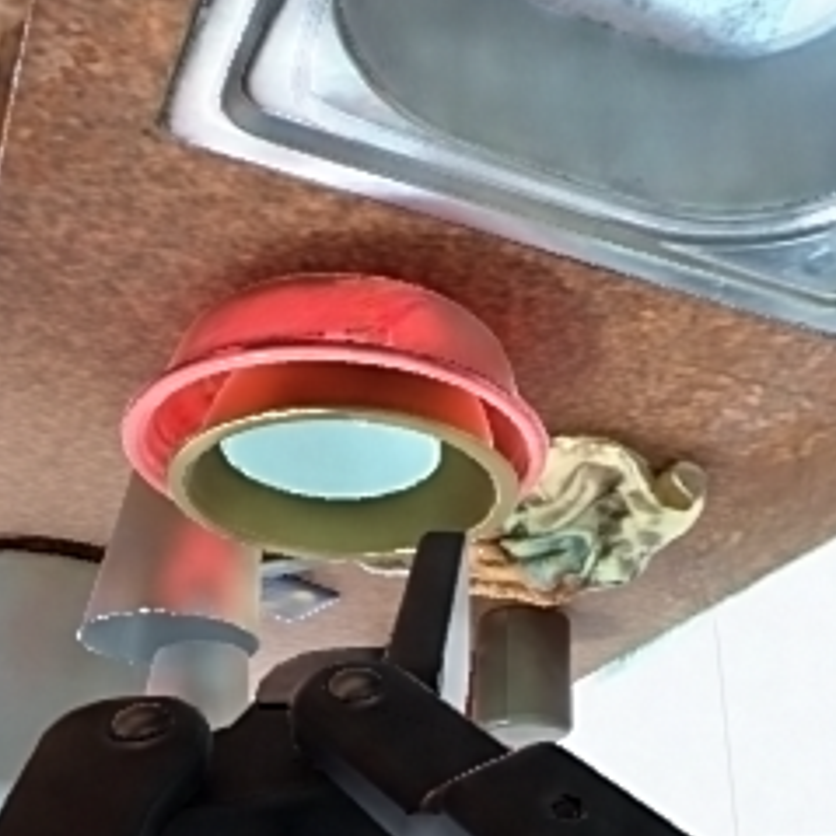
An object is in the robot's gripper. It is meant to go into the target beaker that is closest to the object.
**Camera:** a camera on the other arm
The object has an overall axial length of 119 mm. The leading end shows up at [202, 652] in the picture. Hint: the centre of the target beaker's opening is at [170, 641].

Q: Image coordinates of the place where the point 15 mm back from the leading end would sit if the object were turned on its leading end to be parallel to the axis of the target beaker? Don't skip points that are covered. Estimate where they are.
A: [199, 675]

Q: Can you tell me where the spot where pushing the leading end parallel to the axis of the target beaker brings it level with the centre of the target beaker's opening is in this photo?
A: [203, 643]

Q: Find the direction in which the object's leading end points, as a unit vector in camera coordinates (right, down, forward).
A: [-0.07, -0.84, 0.54]

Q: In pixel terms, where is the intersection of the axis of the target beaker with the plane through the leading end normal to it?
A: [169, 650]

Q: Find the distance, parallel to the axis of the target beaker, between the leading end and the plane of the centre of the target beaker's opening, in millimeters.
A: 5.6 mm

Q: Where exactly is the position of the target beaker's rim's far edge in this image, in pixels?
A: [167, 667]

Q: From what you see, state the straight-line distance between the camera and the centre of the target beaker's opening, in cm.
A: 82.9 cm

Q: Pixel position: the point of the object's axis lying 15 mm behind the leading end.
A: [200, 675]

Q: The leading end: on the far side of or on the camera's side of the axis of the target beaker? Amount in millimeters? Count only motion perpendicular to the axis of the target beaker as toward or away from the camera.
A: Unclear from this view: probably between 4.0 mm to the camera's side and 25.0 mm to the far side. I'd look again from closer, or from another side.
